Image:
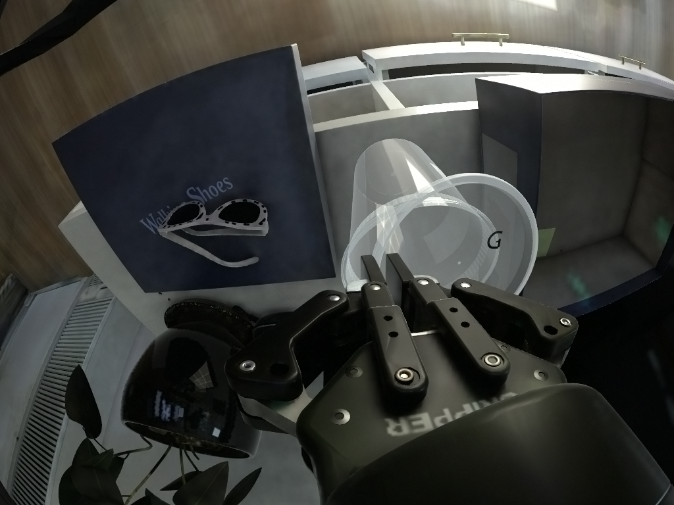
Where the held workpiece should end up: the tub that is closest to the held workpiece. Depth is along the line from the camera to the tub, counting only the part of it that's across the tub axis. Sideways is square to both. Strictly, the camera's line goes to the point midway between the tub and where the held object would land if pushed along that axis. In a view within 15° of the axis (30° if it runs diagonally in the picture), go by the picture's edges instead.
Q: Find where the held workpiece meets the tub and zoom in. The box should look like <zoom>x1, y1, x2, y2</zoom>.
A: <zoom>314, 10, 674, 370</zoom>
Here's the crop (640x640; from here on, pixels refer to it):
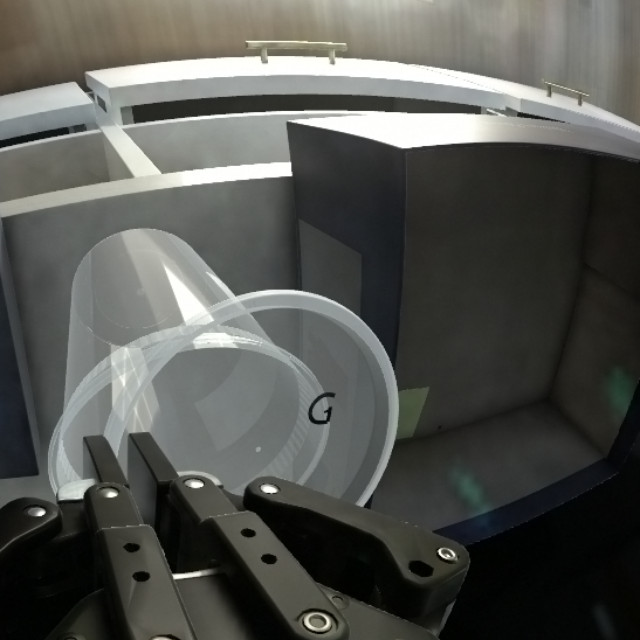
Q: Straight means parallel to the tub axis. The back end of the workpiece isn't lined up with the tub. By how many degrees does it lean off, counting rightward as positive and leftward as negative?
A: +9°
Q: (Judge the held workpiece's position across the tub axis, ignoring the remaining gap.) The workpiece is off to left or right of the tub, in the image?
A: Right
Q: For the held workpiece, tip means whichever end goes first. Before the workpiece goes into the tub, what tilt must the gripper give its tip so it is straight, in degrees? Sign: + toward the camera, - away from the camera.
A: +13°
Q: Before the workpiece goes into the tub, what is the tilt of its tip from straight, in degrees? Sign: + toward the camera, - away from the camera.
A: -13°
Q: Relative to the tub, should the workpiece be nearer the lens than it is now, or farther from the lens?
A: Farther
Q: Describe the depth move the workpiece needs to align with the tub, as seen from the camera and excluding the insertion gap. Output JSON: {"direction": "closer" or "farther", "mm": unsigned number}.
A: {"direction": "farther", "mm": 13.8}
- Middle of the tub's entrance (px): (194,461)
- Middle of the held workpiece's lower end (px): (257,448)
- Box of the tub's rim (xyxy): [57, 347, 321, 541]
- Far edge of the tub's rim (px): (223,531)
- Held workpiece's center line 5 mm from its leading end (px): (263,455)
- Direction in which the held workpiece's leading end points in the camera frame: [-0.05, -0.46, 0.89]
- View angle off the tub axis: 49°
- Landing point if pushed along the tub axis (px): (244,417)
